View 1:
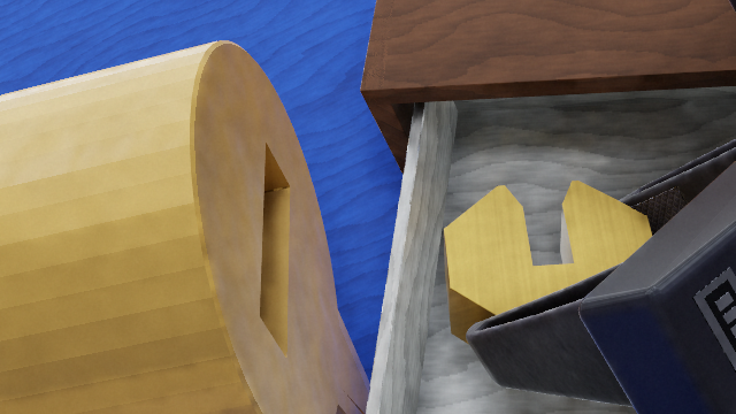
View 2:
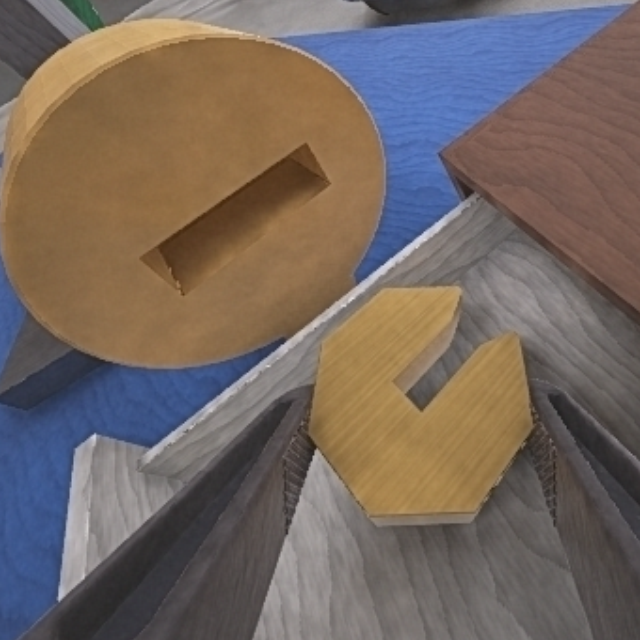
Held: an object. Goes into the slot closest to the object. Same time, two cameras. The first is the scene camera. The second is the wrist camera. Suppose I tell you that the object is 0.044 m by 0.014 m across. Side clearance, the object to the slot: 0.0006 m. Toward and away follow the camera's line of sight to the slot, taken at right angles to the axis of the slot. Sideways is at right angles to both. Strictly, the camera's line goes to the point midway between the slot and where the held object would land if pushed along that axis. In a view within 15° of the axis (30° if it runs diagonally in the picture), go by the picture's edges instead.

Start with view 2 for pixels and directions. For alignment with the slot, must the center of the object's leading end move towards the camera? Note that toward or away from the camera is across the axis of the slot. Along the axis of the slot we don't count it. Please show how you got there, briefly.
View 2: leading end at (357, 326), slot at (247, 216)
View 1: leading end at (447, 280), slot at (275, 246)
Let g be the gap along the axis, d the offset away from view 2's camera, and s the offset to the right in view 2
s ≈ 0.4 mm
In view 2 it looks 37.1 mm out along the axis: 0.51 g + 0.86 d = 37.1
In view 1 it looks 34.3 mm out along the axis: 0.96 g + 0.23 d + 0.17 s = 34.3
Solving: g = 29.5 mm, d = 25.6 mm
=> yes
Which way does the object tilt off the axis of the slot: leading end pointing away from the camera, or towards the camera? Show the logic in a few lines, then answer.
If it were straight, the object would be seen about 51° from end-on
It's seen about 65° from end-on
Its tail end leans 65 - 51 = 14° away from the camera, so its leading end points towards the camera
=> towards
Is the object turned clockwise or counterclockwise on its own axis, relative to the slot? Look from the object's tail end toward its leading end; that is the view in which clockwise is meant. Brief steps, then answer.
Across its leading end, its midline runs from (322, 358) to (389, 298)
Matched to the slot, that would run from (323, 360) to (389, 295)
So it's rolled about 8° clockwise
=> clockwise
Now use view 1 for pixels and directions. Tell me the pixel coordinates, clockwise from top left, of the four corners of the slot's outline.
(265, 141), (290, 186), (286, 358), (259, 316)
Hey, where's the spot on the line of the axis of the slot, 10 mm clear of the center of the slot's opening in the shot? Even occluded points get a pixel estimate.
(322, 237)
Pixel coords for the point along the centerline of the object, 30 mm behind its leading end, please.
(587, 271)
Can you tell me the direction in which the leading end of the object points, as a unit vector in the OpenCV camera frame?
[-1.00, 0.07, 0.02]
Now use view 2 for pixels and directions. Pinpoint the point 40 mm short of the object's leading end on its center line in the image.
(486, 458)
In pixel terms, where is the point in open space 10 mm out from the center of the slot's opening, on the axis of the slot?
(263, 232)
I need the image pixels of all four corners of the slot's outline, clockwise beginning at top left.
(138, 258), (306, 141), (331, 184), (183, 296)
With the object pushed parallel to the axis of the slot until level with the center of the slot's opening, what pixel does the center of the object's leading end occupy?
(302, 270)
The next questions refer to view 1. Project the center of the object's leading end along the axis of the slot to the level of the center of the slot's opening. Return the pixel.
(316, 307)
